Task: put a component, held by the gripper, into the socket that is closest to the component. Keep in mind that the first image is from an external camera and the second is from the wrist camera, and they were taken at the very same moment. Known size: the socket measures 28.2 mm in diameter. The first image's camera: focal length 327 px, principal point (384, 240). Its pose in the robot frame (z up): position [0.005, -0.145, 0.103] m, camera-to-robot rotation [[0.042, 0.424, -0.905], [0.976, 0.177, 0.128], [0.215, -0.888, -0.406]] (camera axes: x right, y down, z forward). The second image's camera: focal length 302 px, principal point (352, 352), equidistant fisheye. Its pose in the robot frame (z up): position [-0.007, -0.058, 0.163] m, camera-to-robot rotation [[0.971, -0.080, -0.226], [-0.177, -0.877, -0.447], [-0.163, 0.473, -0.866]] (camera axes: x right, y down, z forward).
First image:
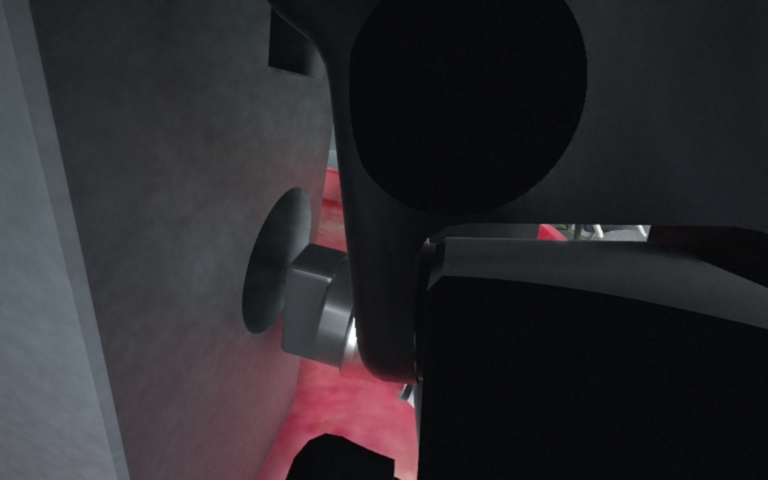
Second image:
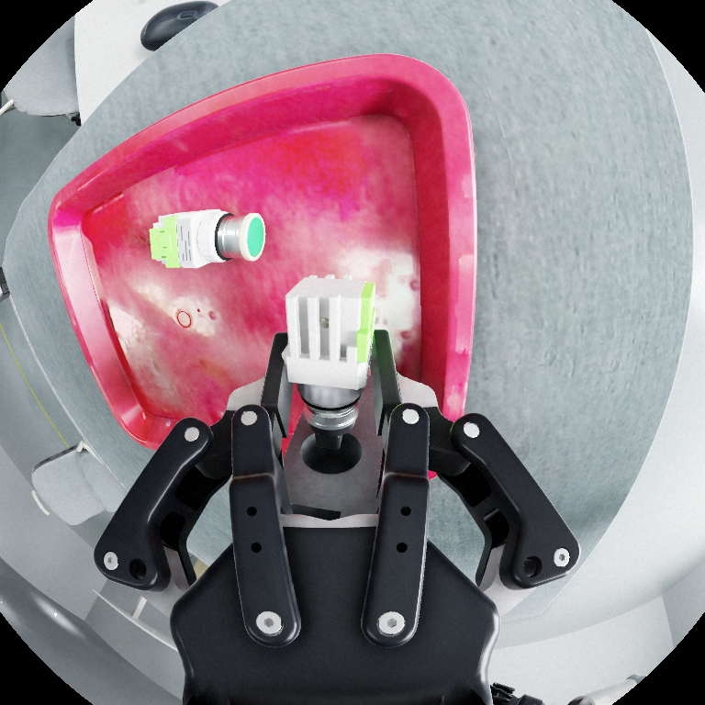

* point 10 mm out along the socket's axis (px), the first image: (333, 273)
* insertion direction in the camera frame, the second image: [-0.02, 0.88, 0.48]
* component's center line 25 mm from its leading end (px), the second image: (330, 391)
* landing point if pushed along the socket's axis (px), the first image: (282, 292)
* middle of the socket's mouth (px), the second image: (331, 450)
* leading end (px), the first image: (293, 295)
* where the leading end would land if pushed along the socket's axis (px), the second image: (331, 436)
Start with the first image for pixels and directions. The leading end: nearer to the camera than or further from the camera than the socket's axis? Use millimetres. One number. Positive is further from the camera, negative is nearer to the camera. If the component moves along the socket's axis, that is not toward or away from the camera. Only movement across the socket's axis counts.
6.4
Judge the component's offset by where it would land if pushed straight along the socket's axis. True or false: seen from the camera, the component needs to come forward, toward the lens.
True
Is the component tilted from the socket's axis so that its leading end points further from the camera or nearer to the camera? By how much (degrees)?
1° further
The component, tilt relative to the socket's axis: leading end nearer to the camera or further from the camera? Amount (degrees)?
1° further
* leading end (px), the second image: (331, 433)
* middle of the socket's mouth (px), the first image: (283, 259)
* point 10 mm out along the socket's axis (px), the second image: (330, 435)
